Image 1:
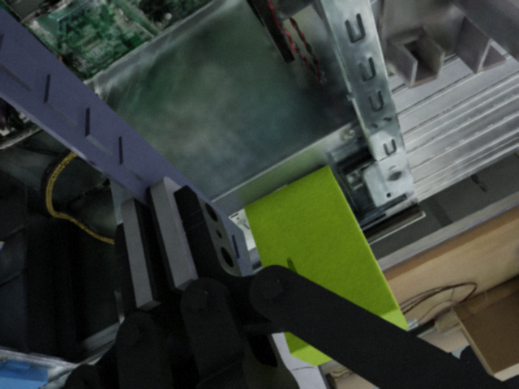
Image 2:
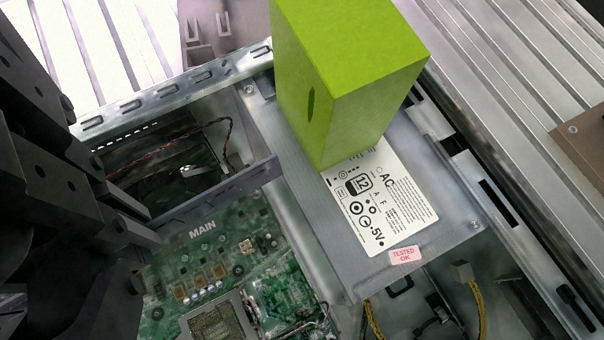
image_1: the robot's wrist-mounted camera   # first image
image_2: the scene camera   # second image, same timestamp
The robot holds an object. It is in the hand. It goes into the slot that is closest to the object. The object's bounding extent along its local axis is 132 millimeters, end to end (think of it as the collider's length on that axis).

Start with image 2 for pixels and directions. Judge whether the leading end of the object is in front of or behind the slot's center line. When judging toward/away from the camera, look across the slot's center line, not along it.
behind
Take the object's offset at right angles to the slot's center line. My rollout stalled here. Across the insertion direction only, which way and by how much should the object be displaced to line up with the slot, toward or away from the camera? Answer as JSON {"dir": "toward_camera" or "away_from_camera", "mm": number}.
{"dir": "toward_camera", "mm": 7}
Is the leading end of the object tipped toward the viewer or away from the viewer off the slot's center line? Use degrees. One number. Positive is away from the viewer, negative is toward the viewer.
-4
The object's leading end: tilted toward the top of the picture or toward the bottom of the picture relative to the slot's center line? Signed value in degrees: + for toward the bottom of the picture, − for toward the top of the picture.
-3
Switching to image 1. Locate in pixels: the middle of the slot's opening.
(297, 285)
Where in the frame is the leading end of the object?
(248, 258)
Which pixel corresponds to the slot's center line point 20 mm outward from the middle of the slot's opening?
(282, 272)
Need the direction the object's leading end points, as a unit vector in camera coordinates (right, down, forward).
[0.43, 0.50, 0.75]
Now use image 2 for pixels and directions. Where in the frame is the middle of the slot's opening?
(310, 106)
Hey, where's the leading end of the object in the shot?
(280, 164)
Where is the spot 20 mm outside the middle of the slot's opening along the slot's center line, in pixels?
(266, 126)
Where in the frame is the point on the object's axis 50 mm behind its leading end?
(172, 222)
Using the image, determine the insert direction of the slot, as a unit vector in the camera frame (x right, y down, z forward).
[0.89, -0.43, 0.17]
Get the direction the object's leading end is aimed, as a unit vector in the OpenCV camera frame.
[0.87, -0.48, 0.10]
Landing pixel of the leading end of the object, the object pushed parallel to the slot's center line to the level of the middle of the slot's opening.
(322, 143)
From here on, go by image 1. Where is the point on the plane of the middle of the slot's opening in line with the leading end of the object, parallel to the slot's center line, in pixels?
(266, 272)
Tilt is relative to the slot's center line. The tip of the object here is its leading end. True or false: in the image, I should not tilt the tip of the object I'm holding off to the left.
False
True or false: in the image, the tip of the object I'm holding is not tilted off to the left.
True
